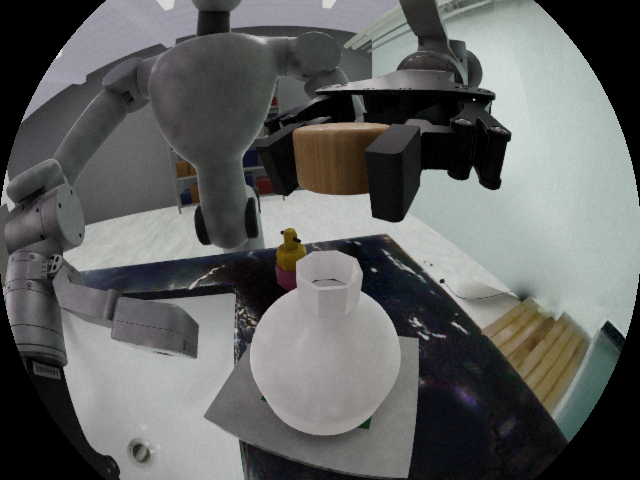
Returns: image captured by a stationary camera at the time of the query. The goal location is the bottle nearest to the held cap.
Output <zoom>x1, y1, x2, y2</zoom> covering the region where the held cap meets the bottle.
<zoom>180, 80, 450, 350</zoom>
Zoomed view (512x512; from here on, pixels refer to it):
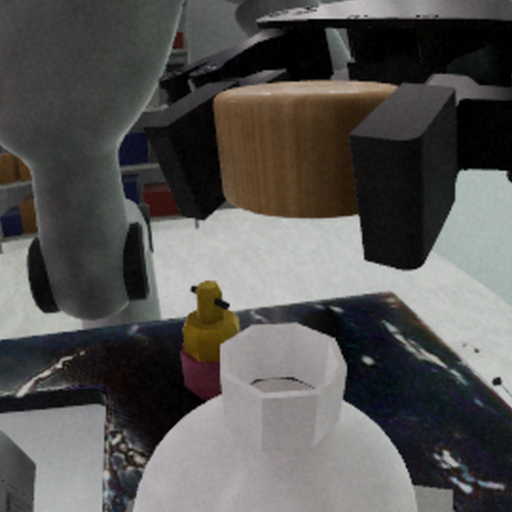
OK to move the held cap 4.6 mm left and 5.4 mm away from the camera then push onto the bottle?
No. That move goes the wrong way. Tilt the held cap's top 4 deg right and 5 deg away from the camera, pivoting on its lower end. Shift the held cap 4.6 mm left and 5.4 mm towards the camera. Then slide it straight on.
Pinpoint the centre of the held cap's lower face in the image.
(314, 186)
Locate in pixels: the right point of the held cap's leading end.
(403, 185)
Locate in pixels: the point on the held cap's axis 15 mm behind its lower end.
(310, 96)
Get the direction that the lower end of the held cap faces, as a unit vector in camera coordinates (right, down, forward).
[0.07, 0.83, 0.55]
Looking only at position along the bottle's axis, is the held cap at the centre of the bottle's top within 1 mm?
no
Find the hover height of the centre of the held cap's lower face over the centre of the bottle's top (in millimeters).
30.5 mm
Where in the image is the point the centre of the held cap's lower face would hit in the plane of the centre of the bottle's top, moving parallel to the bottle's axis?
(306, 341)
